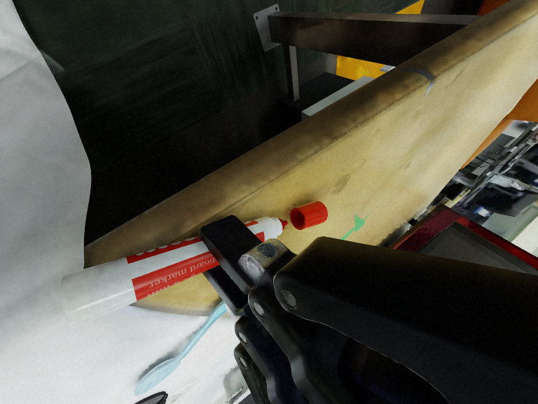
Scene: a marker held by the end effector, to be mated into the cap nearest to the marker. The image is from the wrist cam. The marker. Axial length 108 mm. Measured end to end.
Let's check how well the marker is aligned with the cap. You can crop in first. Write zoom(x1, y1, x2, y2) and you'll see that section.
zoom(220, 180, 320, 280)
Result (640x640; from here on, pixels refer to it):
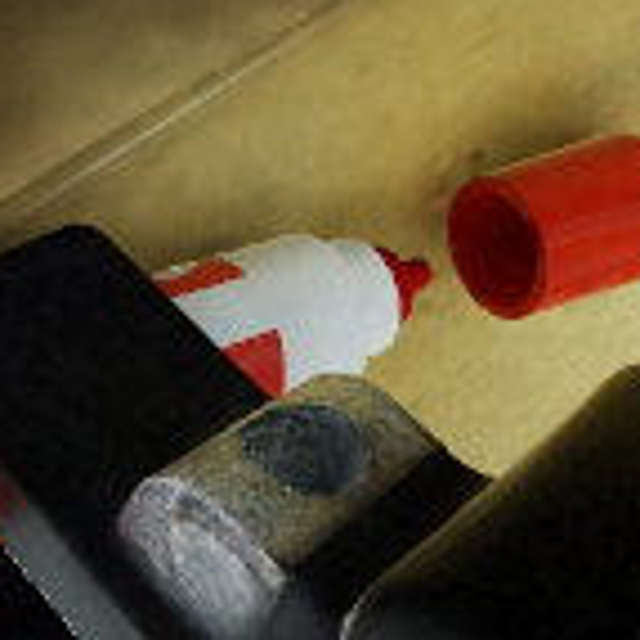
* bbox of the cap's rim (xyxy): [453, 190, 537, 307]
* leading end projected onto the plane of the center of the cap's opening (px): [471, 256]
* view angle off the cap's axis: 50 deg
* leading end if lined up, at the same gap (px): [444, 265]
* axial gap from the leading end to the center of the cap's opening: 0.0073 m
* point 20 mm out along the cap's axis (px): [351, 296]
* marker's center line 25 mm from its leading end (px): [247, 335]
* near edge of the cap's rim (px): [532, 236]
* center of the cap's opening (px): [493, 249]
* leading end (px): [422, 272]
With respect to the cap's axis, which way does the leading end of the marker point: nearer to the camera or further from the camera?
further
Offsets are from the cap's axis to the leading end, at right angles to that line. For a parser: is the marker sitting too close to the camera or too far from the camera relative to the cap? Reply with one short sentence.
It is too far from the camera.
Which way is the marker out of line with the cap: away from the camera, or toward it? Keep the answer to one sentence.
It is out of line away from the camera.
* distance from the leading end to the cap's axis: 0.0042 m
